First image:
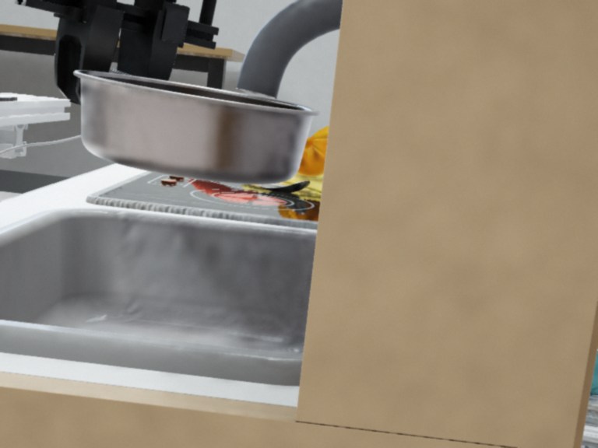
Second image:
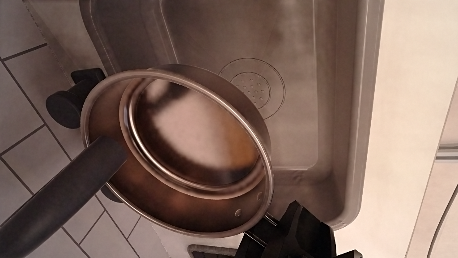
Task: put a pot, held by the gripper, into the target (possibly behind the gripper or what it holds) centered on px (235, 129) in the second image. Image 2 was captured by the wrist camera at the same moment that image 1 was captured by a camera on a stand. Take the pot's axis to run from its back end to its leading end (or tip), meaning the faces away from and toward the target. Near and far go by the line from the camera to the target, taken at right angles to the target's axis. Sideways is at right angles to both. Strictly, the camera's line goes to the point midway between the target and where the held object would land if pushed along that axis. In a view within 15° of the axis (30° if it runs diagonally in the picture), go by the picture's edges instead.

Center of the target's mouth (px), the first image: (172, 260)
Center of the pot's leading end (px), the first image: (190, 164)
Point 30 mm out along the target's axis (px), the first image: (178, 192)
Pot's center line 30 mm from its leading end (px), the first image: (200, 90)
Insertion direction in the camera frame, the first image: [-0.11, 0.98, 0.15]
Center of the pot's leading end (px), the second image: (195, 136)
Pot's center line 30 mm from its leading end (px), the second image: (170, 172)
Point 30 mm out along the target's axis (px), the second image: (226, 155)
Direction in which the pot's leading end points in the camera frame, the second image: [0.28, -0.55, 0.79]
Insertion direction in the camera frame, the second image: [0.23, -0.56, 0.79]
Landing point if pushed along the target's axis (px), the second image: (216, 98)
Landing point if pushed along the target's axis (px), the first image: (180, 274)
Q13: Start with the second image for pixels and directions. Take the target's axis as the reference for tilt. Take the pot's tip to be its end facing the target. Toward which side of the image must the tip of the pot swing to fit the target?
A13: Left
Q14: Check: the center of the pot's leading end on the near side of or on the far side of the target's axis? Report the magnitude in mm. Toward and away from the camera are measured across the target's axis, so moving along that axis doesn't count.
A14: Near side, 18 mm
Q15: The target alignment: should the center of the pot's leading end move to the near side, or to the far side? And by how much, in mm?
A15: Far side, 18 mm
